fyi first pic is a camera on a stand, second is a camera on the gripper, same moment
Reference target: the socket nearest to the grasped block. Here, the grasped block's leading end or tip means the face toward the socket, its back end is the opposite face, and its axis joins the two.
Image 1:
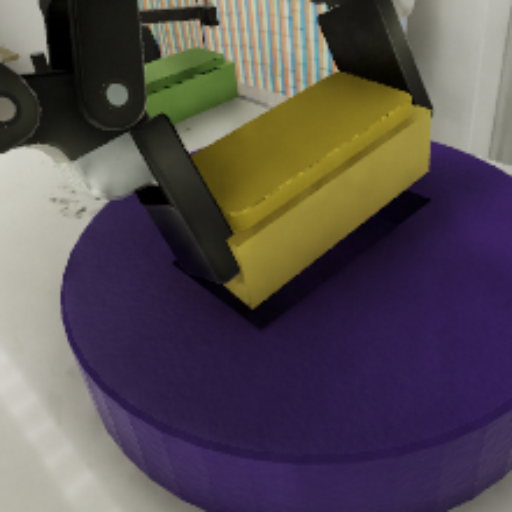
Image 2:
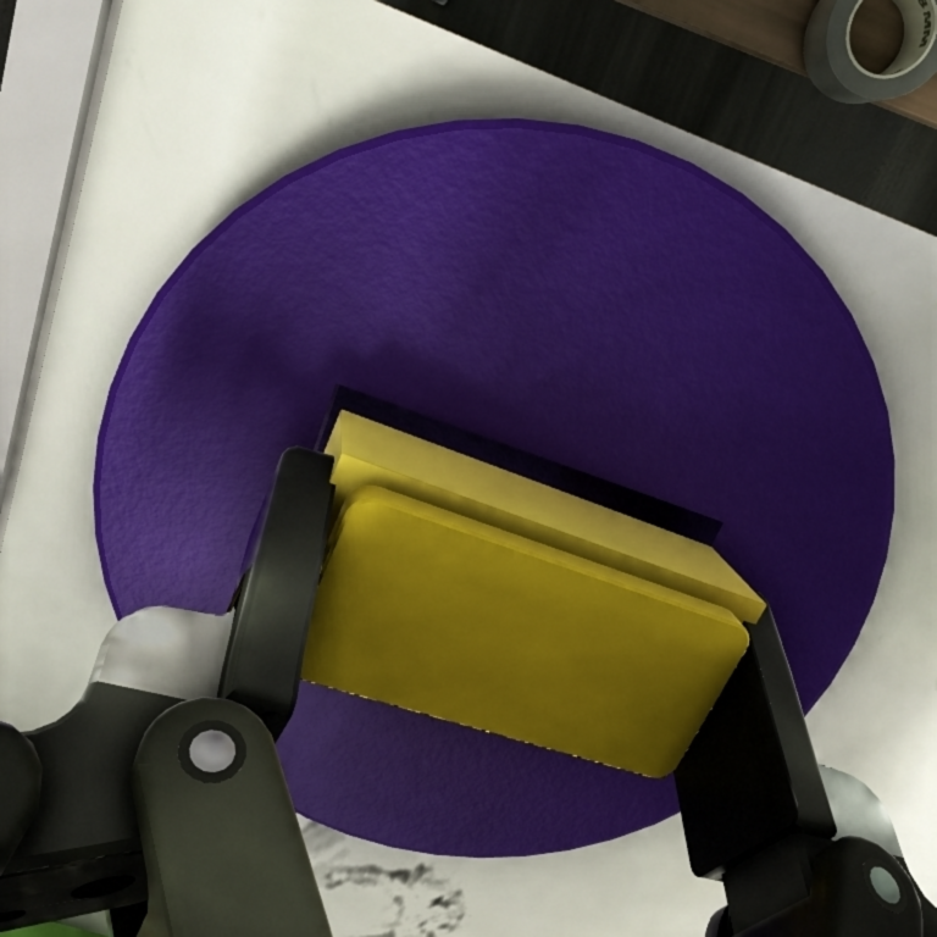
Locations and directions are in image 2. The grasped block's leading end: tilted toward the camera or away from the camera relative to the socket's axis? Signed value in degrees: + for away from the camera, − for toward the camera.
-1.2
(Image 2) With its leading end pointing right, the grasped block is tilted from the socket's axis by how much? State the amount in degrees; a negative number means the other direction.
-7.3
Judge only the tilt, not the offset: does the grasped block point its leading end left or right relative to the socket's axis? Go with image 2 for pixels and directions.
Left
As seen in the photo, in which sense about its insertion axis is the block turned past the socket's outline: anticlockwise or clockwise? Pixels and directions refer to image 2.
clockwise
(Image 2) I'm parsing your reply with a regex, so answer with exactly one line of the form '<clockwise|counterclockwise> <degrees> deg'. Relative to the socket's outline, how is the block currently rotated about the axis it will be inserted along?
clockwise 3.0 deg
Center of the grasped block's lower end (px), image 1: (305, 206)
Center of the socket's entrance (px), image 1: (307, 229)
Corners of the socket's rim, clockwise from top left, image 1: (170, 262), (337, 163), (432, 199), (261, 330)
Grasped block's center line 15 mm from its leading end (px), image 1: (298, 160)
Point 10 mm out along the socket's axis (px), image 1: (305, 199)
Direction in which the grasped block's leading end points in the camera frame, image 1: [0.16, 0.78, 0.61]
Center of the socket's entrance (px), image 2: (496, 548)
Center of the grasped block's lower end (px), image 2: (496, 570)
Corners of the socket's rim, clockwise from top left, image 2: (335, 383), (723, 522), (635, 691), (271, 573)
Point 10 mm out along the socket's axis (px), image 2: (499, 575)
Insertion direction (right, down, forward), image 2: [-0.02, -0.34, 0.94]
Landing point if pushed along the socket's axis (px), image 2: (494, 550)
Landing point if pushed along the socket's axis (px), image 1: (306, 228)
